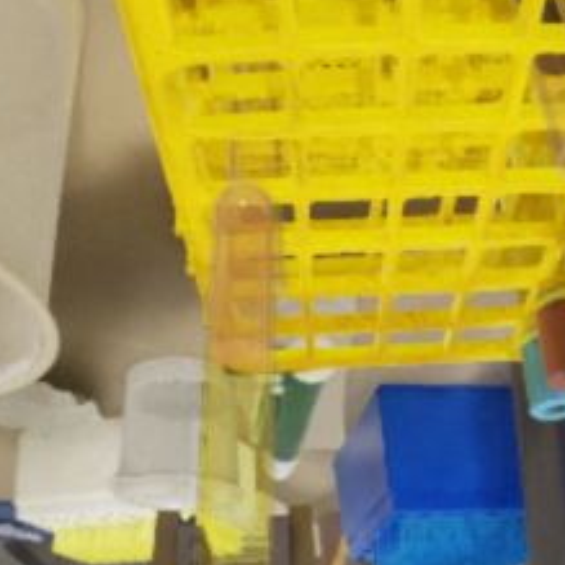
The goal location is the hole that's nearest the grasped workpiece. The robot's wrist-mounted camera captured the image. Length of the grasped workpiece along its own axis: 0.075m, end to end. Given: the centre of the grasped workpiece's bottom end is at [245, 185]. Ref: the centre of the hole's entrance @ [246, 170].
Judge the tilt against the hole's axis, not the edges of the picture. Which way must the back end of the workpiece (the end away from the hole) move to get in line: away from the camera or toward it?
Away from the camera
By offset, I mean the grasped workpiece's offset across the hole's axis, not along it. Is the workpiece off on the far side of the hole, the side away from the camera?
Yes
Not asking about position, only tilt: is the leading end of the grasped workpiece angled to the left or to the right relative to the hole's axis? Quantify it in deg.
1° right
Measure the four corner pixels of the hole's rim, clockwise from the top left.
[195, 144], [289, 139], [293, 194], [207, 199]
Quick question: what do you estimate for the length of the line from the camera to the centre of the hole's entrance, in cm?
15.9 cm
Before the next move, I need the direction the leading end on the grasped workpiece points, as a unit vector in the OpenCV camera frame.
[0.02, -0.85, 0.53]
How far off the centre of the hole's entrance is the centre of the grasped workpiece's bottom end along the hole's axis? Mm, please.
1.6 mm
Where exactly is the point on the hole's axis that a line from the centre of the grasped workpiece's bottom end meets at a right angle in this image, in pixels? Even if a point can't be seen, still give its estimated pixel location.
[246, 177]
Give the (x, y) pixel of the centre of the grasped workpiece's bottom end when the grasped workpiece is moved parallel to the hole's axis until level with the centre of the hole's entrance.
[245, 179]
